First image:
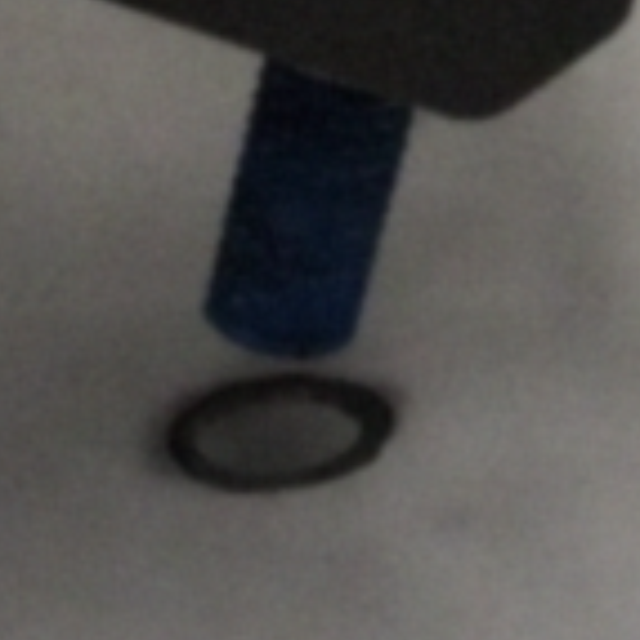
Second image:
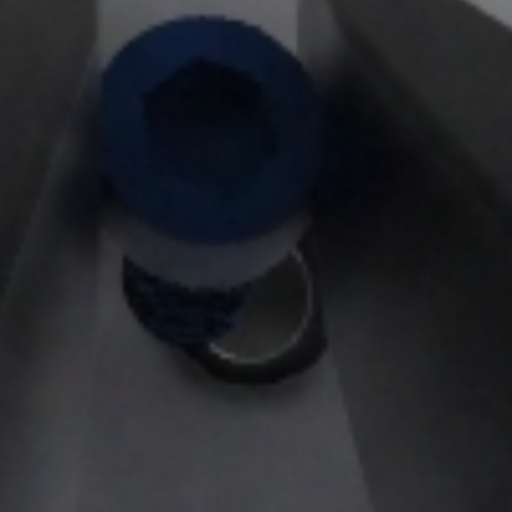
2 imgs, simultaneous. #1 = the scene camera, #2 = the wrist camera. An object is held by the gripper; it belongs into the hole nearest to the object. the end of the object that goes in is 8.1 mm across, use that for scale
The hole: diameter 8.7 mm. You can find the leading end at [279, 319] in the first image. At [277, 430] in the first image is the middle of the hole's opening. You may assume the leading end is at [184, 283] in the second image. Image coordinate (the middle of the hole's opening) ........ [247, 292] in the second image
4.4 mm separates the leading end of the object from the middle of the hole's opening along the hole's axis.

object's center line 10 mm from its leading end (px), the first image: [320, 159]
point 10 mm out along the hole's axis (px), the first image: [261, 263]
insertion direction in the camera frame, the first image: [0.01, 0.85, 0.53]
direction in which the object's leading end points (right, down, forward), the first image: [-0.29, 0.80, 0.52]
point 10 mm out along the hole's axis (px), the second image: [250, 293]
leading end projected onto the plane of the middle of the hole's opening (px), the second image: [185, 283]
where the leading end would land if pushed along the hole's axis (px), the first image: [286, 391]
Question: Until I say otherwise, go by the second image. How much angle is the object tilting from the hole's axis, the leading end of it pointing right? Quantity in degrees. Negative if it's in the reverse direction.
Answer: -4
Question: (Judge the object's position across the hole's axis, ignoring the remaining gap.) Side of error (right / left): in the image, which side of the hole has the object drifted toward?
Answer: Left
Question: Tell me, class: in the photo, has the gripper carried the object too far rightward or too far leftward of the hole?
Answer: It has carried it too far leftward.
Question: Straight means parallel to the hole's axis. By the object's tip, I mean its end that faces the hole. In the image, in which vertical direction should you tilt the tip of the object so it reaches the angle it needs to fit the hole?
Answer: Up
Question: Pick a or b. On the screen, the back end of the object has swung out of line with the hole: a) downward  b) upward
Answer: b
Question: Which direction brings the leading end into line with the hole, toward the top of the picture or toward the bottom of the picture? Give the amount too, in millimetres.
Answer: 0.6 mm down
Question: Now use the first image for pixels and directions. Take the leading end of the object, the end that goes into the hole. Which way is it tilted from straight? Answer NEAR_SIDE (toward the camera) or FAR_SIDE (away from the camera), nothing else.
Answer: FAR_SIDE
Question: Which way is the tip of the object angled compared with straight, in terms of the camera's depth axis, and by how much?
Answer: Away from the camera, 4°
